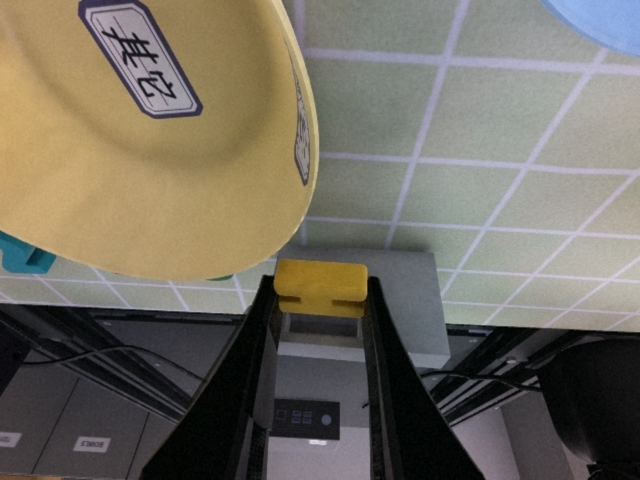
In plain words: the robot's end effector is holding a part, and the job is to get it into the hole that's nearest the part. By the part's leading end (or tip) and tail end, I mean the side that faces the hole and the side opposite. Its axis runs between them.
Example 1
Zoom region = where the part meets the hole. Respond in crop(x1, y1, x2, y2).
crop(250, 240, 380, 370)
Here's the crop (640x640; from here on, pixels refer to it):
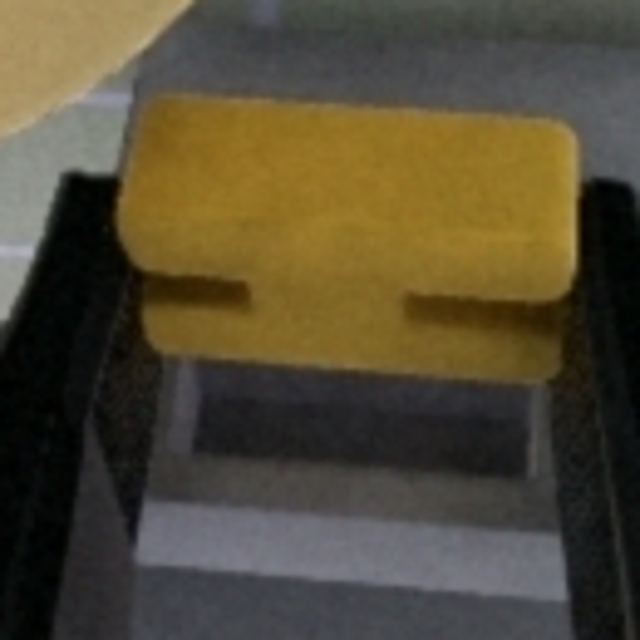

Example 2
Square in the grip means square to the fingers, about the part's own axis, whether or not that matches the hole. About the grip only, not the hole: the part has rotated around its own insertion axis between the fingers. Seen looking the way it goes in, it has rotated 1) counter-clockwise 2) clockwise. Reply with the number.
2

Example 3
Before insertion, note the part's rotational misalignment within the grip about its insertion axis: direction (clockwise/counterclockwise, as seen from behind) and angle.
Clockwise, 4.5°

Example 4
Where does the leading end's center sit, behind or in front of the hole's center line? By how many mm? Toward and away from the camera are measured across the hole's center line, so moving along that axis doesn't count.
2 mm in front

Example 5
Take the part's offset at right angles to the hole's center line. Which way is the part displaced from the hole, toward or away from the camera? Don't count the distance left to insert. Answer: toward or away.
toward

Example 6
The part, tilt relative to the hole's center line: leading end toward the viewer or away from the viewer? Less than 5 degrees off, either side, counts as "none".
none

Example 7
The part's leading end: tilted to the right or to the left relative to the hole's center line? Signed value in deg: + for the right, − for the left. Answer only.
0.2

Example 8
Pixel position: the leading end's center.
(355, 313)

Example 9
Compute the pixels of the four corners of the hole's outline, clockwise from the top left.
(186, 336), (539, 362), (536, 481), (165, 451)

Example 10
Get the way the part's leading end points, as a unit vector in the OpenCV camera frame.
[0.03, 0.64, 0.76]

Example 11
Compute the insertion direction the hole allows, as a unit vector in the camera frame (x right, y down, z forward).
[0.03, 0.63, 0.78]

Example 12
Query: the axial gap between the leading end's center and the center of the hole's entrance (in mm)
22

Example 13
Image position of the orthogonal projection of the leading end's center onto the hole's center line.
(348, 294)

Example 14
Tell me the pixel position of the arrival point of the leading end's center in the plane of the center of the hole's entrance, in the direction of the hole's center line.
(361, 424)
